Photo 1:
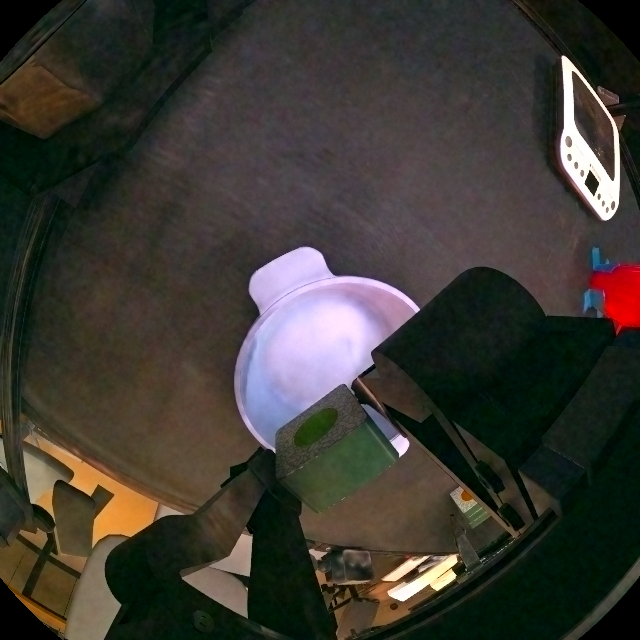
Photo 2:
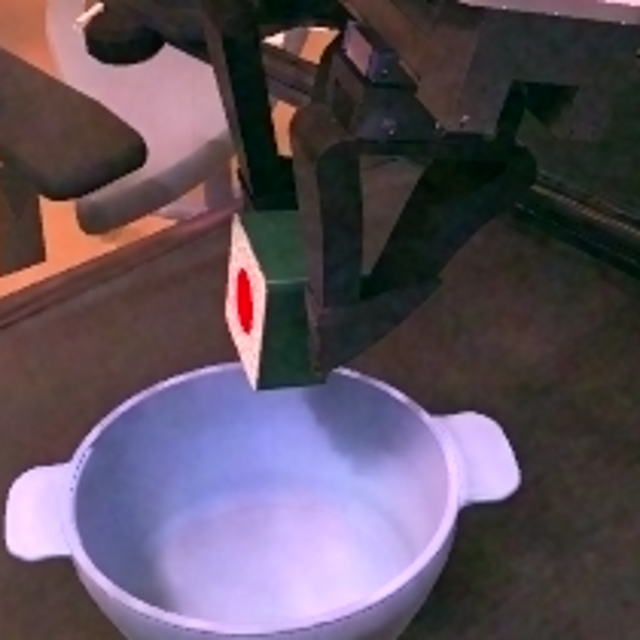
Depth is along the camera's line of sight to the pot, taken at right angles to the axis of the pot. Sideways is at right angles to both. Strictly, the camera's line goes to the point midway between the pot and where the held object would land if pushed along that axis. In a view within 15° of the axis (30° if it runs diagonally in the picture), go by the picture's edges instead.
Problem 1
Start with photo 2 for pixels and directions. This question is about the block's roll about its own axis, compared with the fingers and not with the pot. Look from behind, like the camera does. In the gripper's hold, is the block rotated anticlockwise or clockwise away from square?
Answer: It's rotated clockwise by 3.2 degrees.
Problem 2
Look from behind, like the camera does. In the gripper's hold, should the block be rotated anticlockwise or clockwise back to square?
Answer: It should be rotated anticlockwise by 3.2 degrees.
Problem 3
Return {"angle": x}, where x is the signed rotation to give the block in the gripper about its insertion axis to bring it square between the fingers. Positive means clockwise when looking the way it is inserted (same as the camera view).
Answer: {"angle": -3.2}
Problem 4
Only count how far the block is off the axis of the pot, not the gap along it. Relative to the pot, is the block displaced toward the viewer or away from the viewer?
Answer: Away from the viewer
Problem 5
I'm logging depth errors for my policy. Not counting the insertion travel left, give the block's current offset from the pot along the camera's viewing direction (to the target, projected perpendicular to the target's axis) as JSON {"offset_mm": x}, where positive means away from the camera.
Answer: {"offset_mm": 17}
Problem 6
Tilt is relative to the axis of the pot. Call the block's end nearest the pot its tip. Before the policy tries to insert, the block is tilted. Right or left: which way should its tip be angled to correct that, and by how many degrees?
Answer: Right, 9.1 degrees
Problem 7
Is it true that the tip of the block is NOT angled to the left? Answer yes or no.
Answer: no
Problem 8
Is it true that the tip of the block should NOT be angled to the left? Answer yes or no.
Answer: yes
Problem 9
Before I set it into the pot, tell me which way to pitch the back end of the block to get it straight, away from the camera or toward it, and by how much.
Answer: Away from the camera by 2.3°
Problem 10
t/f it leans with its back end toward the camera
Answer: true
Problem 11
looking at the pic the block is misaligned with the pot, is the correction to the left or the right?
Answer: to the left
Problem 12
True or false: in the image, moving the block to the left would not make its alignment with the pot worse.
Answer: True
